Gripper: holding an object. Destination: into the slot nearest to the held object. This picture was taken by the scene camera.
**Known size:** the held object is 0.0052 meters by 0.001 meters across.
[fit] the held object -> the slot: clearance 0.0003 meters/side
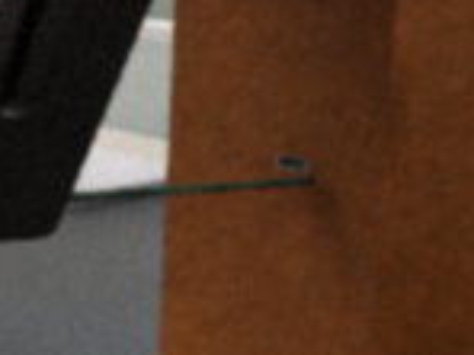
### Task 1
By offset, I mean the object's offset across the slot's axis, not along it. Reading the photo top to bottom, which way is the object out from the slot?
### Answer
Toward the bottom
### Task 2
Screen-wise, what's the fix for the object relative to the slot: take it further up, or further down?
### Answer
Take it further up on the screen.
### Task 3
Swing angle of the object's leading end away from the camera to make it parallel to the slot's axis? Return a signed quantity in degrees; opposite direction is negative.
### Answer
0
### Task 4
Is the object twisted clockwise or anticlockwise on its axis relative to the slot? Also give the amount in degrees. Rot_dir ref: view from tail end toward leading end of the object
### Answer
Hard to tell from this view: probably between 4 degrees anticlockwise and 36 degrees anticlockwise. I'd look again from closer, or from another side.
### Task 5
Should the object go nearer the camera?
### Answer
No
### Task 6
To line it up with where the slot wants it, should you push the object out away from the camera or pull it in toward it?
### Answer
Push out
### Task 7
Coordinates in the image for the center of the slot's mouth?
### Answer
(291, 164)
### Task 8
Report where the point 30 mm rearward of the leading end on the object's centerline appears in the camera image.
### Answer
(114, 194)
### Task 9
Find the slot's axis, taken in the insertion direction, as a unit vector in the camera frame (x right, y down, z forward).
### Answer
[0.80, -0.12, 0.59]
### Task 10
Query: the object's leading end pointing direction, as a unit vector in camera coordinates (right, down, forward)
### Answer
[0.80, -0.12, 0.59]
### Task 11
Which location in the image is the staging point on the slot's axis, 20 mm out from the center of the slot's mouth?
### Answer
(170, 172)
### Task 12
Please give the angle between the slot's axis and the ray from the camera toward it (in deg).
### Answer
51 degrees
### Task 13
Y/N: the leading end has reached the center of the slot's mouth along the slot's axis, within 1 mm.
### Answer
Yes
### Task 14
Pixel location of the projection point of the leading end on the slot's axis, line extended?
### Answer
(288, 164)
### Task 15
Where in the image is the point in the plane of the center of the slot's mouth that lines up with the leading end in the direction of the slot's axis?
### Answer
(305, 181)
